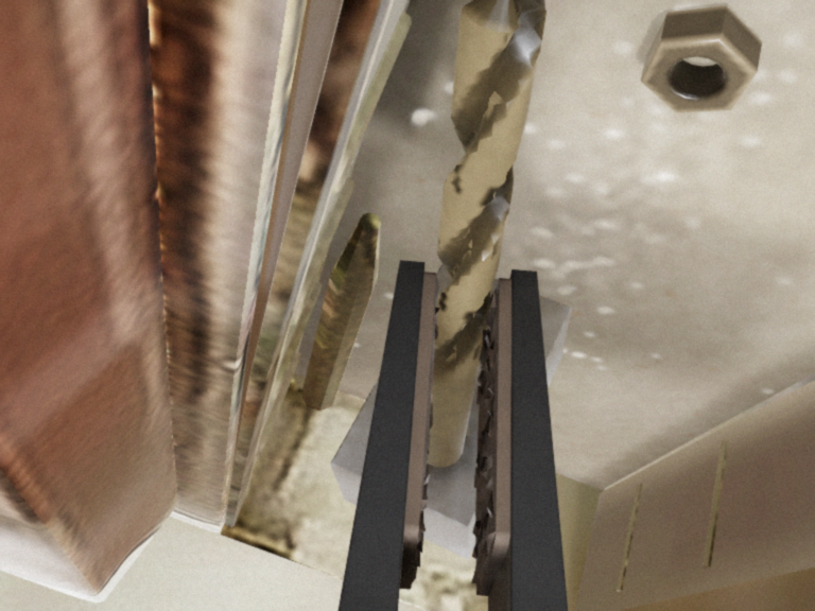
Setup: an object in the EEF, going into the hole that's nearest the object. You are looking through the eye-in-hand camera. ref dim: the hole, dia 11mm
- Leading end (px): (439, 447)
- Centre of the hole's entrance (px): (445, 428)
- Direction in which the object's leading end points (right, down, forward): [-0.04, 0.59, 0.81]
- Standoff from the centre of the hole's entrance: 5.4 mm
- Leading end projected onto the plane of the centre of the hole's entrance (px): (440, 456)
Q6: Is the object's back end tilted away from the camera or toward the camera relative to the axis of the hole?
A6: Away
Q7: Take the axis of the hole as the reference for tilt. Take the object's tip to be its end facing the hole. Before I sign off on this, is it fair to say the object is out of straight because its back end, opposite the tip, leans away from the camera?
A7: Yes
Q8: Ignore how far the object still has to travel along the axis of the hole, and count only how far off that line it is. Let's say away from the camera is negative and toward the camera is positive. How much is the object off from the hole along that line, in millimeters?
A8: +6.7 mm
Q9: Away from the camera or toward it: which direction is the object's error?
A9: Toward the camera.
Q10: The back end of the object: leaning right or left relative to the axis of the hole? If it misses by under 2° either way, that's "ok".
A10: Right
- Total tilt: 8.5°
